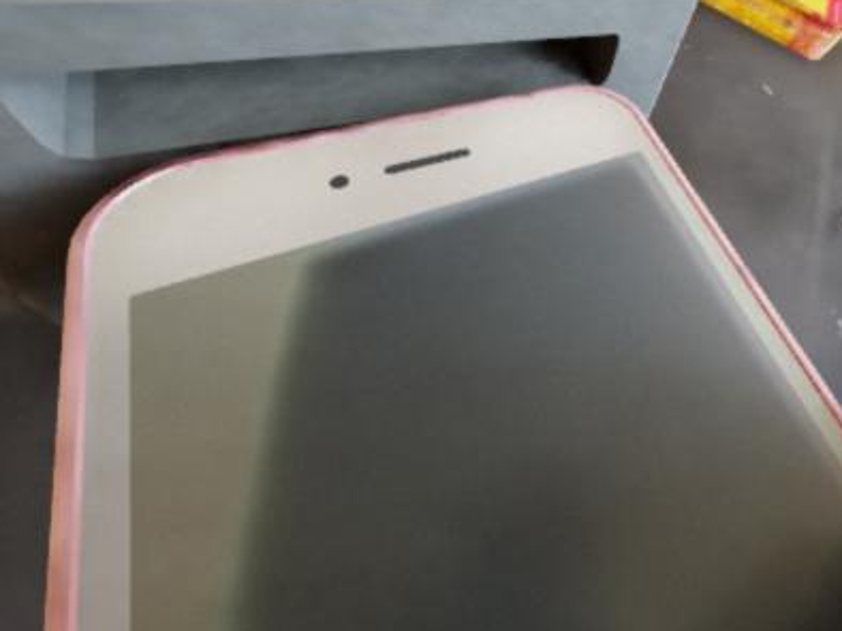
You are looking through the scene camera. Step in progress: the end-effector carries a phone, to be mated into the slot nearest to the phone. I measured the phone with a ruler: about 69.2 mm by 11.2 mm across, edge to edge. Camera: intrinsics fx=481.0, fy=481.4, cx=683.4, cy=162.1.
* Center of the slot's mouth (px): (402, 84)
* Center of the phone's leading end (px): (415, 133)
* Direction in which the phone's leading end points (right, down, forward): [-0.51, -0.74, 0.44]
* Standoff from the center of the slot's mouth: 4 mm
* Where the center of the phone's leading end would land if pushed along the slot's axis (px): (408, 116)
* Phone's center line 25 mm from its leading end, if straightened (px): (465, 269)

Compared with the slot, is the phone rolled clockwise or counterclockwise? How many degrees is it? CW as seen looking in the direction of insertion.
4° counterclockwise

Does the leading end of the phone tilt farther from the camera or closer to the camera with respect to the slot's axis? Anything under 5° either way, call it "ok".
ok

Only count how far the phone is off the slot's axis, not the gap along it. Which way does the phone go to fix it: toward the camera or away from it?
Toward the camera, 7 mm.
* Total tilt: 1°
